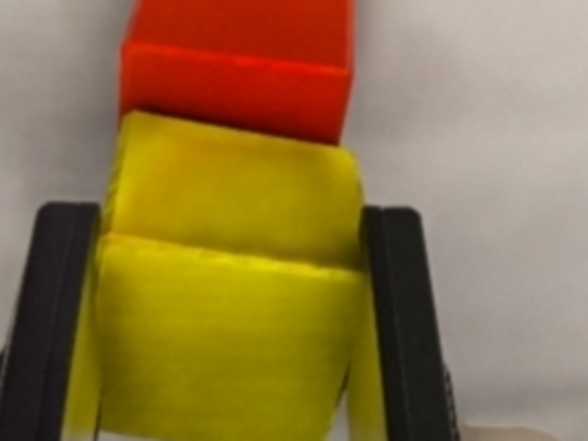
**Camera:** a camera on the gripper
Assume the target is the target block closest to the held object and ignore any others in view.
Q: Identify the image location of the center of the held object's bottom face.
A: (220,222)
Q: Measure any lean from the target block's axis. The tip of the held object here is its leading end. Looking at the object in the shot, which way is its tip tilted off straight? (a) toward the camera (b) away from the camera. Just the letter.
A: b
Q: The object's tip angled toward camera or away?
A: away
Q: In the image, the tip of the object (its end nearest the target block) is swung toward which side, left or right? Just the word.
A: left
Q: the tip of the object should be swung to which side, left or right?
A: right
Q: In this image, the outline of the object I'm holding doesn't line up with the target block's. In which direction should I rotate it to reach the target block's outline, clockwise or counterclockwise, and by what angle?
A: Counterclockwise, 6°.
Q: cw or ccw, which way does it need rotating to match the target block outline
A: ccw
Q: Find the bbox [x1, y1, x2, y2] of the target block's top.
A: [115, 42, 356, 231]
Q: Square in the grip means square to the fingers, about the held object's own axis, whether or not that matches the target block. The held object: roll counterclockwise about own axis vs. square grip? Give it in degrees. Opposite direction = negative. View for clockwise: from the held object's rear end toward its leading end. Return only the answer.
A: -10
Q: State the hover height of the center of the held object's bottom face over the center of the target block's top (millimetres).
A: 6 mm
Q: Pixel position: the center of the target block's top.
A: (226,144)
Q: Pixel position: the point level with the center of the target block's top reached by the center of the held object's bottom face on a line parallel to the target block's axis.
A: (224,192)
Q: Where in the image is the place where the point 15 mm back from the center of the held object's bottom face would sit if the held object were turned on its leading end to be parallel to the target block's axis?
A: (206,311)
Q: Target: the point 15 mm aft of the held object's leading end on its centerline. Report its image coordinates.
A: (219,292)
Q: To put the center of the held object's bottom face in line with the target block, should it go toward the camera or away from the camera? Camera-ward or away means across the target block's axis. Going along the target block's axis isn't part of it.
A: Toward
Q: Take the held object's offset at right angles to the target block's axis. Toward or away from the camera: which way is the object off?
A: Away from the camera
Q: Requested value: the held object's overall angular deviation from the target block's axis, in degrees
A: 14 degrees
